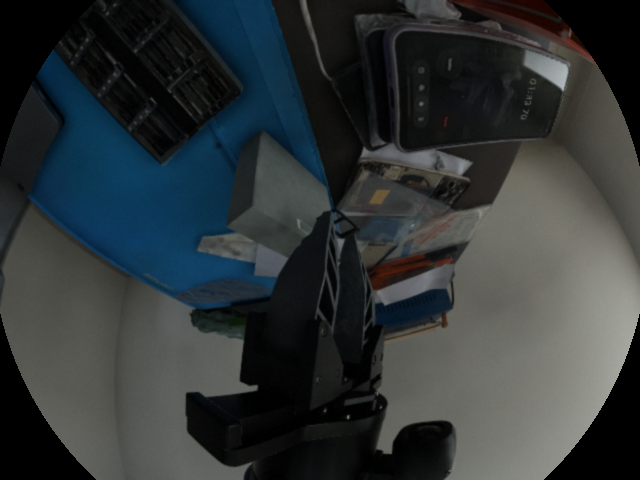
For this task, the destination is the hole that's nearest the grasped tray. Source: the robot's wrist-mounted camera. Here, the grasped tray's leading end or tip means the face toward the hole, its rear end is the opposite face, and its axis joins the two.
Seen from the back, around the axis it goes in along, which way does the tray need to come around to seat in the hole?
Clockwise
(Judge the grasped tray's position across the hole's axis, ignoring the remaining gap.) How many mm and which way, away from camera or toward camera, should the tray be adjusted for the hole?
7 mm away from the camera.
